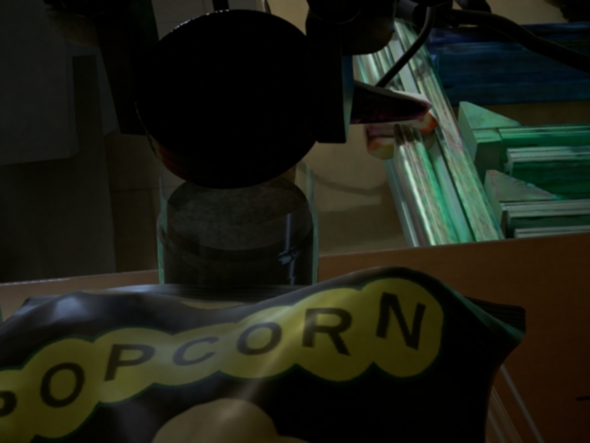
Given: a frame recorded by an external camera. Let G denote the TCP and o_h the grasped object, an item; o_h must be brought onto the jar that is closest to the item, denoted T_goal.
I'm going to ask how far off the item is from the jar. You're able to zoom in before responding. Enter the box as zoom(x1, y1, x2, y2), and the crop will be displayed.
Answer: zoom(130, 0, 440, 310)
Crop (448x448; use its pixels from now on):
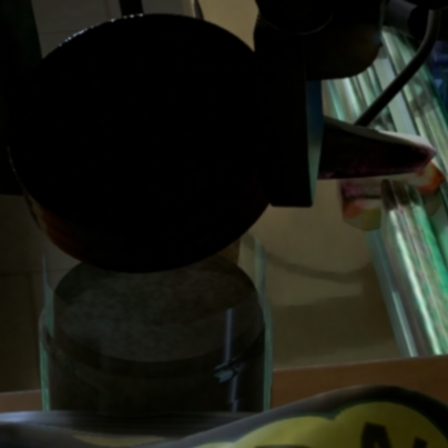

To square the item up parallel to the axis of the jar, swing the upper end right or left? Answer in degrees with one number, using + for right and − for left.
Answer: 9.2

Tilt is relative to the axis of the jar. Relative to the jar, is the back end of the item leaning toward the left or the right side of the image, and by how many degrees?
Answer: Toward the left side, 9.2 degrees

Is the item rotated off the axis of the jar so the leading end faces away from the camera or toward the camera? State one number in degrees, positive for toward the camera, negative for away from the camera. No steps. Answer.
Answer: -22.0

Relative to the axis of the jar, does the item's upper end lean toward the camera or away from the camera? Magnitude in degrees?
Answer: 22.0° toward

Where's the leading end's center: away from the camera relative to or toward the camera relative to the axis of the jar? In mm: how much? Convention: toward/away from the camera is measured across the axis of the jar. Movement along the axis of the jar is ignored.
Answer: 1 mm toward
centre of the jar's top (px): (155, 299)
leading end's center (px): (153, 163)
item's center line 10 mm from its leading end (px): (142, 126)
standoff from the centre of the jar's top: 28 mm
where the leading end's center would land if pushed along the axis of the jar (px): (156, 301)
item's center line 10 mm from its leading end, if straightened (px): (152, 110)
